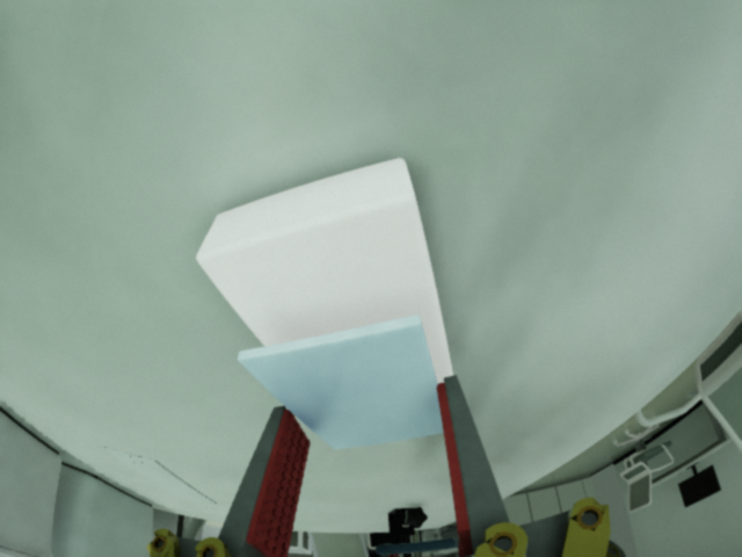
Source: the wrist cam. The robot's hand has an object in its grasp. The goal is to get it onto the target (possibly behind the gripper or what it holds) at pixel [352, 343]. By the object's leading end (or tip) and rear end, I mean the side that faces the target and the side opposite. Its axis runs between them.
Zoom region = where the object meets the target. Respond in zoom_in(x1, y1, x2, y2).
zoom_in(180, 97, 640, 557)
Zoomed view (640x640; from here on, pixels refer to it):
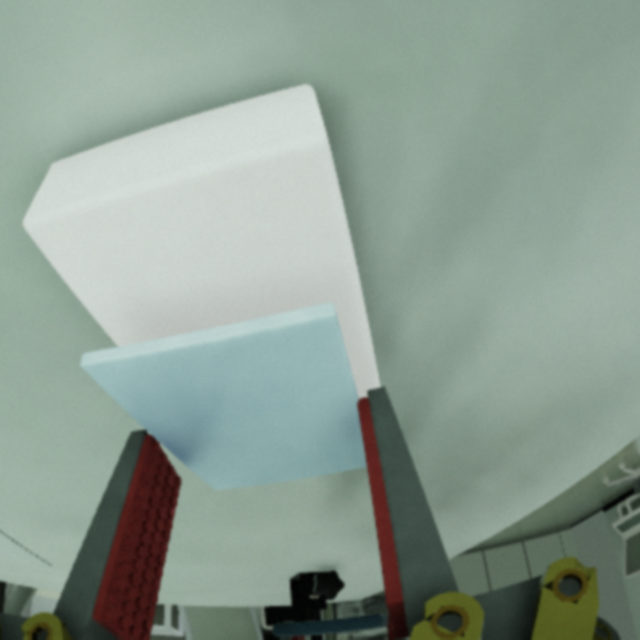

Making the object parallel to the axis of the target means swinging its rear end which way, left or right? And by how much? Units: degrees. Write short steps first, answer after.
Leading end at (256, 419)
10 mm back along its center line: (257, 453)
If it were straight, that would be at (257, 453)
The difference has a component of 0.7 px right
At about 3.9 px/mm, that's 0.7 / 3.9 = 0.2 mm
Its rear end leans asin(0.2 / 10) = 1° that way, so its leading end points left
=> 1 degree left

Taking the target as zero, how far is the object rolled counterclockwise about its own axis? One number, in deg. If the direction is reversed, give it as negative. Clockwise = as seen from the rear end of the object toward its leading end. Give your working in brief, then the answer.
Across its leading end, its midline runs from (161, 433) to (359, 399)
Matched to the target, that would run from (162, 433) to (359, 399)
So it's rolled about 0°
=> 0

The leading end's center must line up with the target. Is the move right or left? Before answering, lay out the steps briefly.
Leading end at (256, 419), target at (240, 342)
Gap along the axis ≈ 14.3 mm
Pushed straight on, it lands at (254, 375)
Its miss has a component of 14.2 px right
Scale that way ≈ 3.69 px/mm
Offset = 14.2 / 3.69 = 3.8 mm
=> left

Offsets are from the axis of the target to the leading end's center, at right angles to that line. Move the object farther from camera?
No

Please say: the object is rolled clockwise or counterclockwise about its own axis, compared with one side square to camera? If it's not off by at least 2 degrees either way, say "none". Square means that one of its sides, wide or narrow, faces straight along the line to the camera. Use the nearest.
counterclockwise

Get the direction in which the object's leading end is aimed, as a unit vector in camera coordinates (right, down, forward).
[-0.06, -0.69, 0.73]

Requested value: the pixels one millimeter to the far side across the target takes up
2.3

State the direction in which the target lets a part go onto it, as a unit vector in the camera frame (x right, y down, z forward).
[-0.04, -0.69, 0.73]
